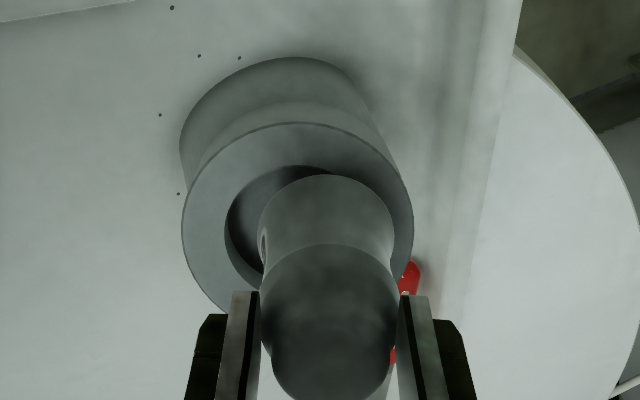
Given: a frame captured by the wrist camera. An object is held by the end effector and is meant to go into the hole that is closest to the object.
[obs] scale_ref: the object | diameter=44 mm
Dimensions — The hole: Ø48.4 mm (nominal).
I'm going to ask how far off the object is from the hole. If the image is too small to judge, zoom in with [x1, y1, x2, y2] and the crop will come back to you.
[140, 80, 460, 400]
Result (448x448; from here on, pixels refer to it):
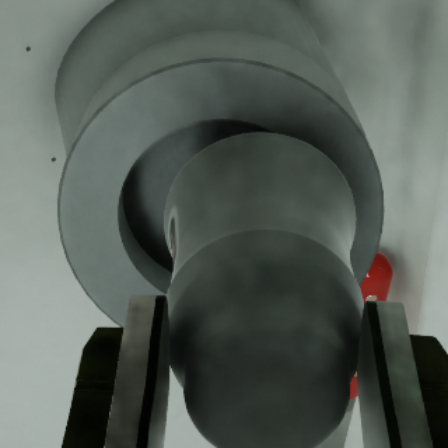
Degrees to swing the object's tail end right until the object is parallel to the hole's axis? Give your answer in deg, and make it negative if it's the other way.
1
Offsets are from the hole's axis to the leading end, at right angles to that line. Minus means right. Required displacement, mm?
8.8 mm
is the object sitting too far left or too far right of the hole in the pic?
too far right
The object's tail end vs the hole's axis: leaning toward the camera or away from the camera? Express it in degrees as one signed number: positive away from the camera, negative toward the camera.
2
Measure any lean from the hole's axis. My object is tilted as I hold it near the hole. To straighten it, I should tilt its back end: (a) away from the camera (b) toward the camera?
b
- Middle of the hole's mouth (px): (221, 217)
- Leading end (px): (259, 219)
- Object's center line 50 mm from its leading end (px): (264, 338)
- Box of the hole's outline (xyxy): [117, 119, 324, 309]
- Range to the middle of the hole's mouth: 24.0 cm
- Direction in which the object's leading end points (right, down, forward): [-0.01, -0.39, 0.92]
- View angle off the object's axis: 26 deg
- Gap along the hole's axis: 3.6 mm
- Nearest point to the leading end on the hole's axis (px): (221, 223)
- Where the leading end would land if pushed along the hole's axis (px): (259, 213)
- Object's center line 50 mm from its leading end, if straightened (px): (271, 328)
